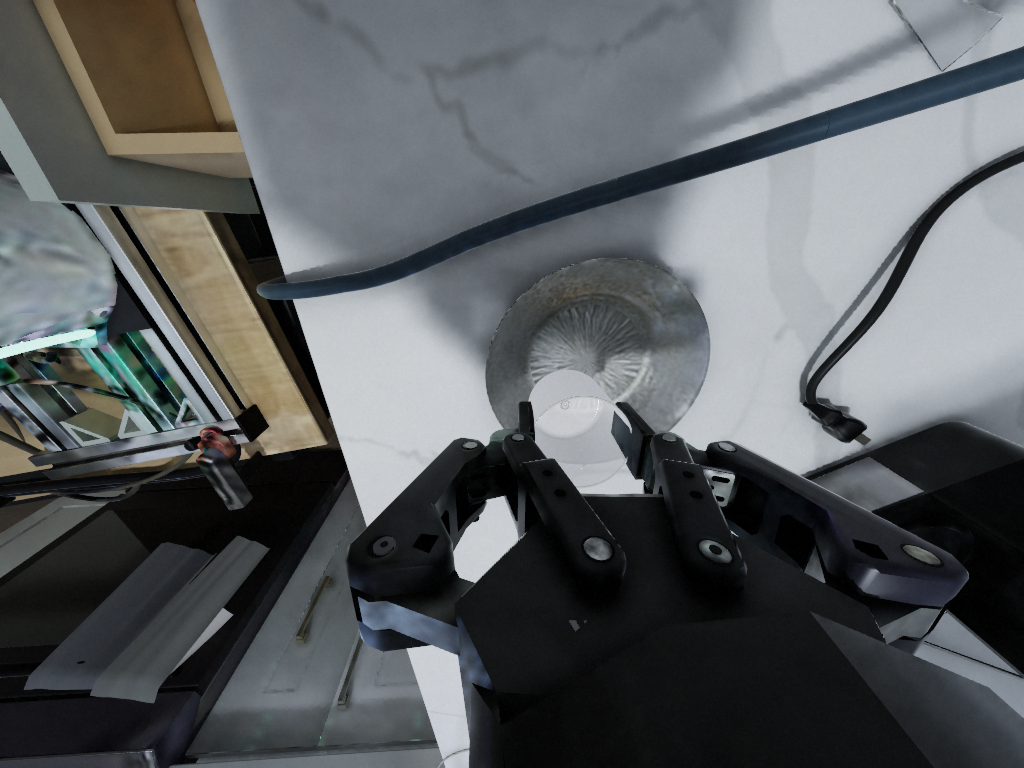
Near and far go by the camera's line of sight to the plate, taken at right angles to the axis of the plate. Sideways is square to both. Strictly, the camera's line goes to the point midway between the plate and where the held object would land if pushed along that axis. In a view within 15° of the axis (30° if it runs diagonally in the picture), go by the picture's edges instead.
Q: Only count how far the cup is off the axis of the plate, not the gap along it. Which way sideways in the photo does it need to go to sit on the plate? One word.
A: right
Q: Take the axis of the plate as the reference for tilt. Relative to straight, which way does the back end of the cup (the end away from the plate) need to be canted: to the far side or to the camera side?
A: Far side
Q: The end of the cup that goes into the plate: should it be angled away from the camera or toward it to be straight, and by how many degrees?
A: Toward the camera, 8°
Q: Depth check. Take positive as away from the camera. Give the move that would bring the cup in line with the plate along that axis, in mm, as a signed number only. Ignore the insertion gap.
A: -4.3
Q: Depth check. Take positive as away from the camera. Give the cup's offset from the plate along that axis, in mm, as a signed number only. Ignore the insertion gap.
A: +4.3
